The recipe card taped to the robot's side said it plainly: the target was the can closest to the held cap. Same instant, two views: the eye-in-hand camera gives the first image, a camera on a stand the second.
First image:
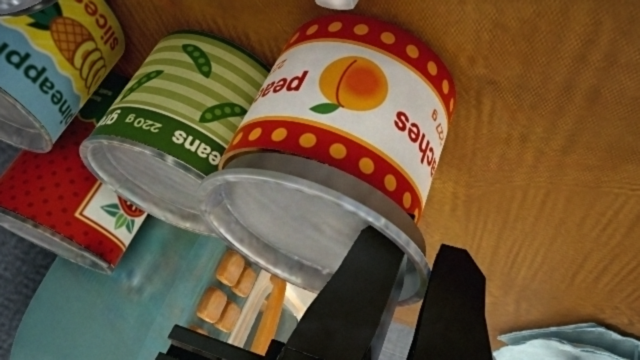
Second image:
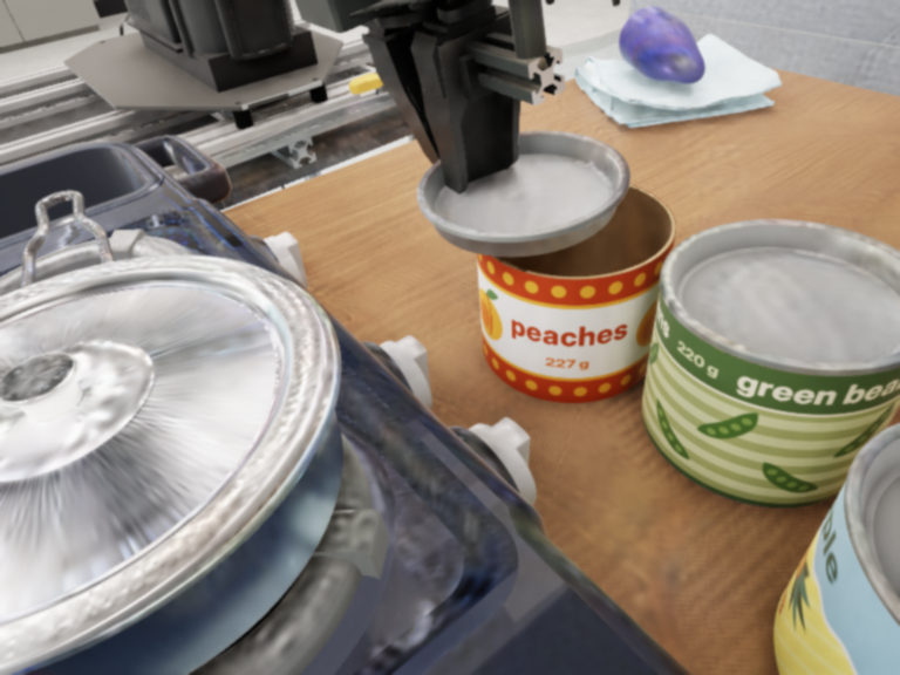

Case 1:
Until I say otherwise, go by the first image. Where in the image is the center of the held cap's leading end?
[319, 222]

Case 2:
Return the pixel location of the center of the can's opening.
[312, 210]

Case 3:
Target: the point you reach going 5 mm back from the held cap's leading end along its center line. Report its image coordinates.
[313, 237]

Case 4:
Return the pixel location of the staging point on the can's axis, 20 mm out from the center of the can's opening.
[287, 266]

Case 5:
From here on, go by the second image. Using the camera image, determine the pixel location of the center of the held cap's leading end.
[522, 203]

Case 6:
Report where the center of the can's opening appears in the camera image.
[573, 222]

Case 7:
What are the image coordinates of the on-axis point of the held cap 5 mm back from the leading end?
[521, 189]

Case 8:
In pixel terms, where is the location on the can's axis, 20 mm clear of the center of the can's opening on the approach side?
[575, 166]

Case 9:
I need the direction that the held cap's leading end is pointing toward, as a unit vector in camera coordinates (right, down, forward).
[0.15, 0.73, 0.66]

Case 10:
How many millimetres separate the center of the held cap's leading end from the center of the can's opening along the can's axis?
9.2 mm

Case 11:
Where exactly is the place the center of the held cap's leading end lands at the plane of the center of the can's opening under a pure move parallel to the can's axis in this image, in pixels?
[523, 227]

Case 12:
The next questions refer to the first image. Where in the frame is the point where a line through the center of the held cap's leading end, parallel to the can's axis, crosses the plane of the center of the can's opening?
[331, 194]

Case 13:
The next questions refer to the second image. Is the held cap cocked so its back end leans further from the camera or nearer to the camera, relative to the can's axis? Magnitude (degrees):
Nearer, 2°

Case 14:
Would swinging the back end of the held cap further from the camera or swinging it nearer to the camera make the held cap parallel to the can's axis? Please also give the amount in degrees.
Further, 2°

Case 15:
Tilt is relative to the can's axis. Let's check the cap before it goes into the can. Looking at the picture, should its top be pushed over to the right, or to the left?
Right

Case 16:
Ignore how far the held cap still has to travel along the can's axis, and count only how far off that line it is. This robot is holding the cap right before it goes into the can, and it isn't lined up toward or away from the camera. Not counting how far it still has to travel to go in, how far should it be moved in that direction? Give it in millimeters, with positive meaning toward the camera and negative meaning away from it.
-2.9 mm

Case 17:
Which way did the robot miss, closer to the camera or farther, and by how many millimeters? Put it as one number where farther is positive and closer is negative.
-2.9 mm

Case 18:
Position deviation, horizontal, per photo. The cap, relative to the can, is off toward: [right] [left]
Left

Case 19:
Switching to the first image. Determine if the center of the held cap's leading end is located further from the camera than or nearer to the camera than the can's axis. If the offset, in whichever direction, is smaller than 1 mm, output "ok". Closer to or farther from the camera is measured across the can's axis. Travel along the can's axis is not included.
Nearer
